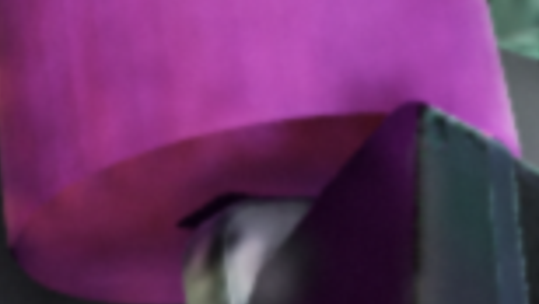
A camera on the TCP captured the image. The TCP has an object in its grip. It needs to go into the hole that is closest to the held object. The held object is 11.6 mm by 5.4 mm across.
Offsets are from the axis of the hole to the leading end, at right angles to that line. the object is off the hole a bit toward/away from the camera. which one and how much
toward, 6.0 mm
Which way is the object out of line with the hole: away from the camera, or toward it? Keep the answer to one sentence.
It is out of line toward the camera.
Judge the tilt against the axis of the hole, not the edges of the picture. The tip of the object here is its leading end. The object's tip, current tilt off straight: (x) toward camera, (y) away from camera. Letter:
x
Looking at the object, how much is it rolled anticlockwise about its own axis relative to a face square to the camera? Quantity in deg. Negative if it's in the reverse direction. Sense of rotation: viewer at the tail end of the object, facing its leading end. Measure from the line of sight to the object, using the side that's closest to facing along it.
-31
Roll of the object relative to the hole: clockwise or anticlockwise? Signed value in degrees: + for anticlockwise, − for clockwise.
10
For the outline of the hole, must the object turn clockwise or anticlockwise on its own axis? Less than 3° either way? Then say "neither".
Clockwise
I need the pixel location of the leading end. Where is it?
[265, 204]
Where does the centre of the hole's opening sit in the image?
[272, 217]
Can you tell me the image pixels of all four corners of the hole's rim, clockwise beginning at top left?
[169, 227], [225, 191], [370, 207], [314, 241]
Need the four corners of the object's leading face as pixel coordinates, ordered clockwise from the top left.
[180, 218], [218, 194], [348, 191], [309, 214]
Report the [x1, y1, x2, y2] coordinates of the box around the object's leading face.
[180, 191, 348, 218]
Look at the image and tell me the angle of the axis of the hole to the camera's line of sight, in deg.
70°
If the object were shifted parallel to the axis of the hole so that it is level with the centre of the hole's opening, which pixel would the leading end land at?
[262, 188]
